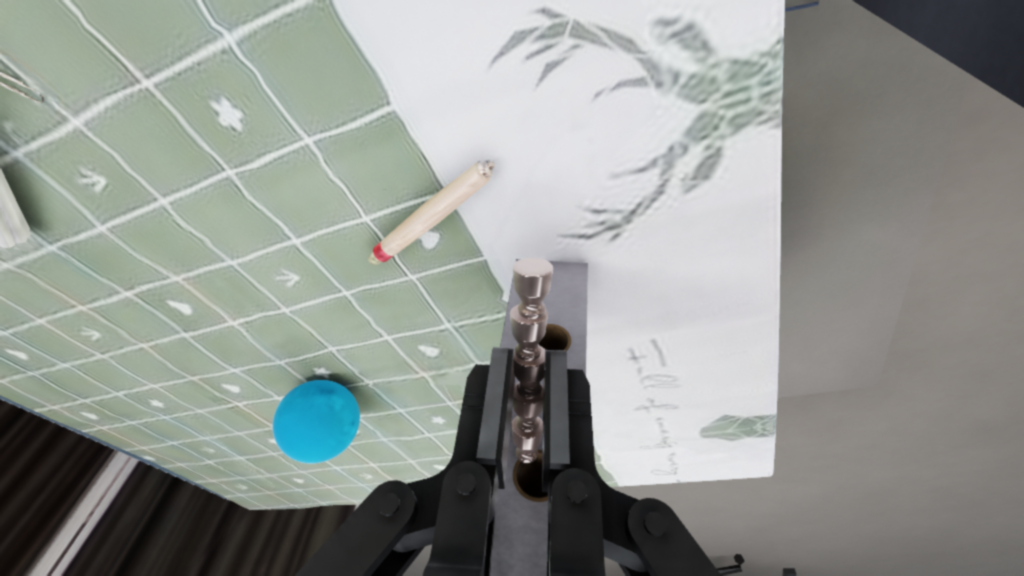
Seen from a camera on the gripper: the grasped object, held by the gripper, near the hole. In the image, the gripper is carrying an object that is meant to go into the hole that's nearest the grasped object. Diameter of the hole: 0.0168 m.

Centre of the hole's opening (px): (538, 474)
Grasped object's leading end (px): (526, 454)
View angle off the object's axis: 39.7°
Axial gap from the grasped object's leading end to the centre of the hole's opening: 8.6 mm
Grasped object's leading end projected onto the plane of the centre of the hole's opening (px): (527, 464)
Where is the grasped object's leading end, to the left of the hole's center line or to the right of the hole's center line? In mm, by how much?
Left, 4.2 mm
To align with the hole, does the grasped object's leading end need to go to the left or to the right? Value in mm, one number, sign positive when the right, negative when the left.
4.2
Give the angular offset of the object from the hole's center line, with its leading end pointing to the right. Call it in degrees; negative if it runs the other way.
-2.3
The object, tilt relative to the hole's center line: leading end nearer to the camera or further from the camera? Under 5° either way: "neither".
Nearer
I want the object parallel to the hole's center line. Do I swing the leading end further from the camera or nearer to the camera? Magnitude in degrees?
Further, 16.4°
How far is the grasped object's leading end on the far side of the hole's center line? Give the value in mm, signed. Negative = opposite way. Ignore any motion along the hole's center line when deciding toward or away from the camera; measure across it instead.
4.1
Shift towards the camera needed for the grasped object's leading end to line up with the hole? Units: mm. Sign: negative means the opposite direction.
4.1
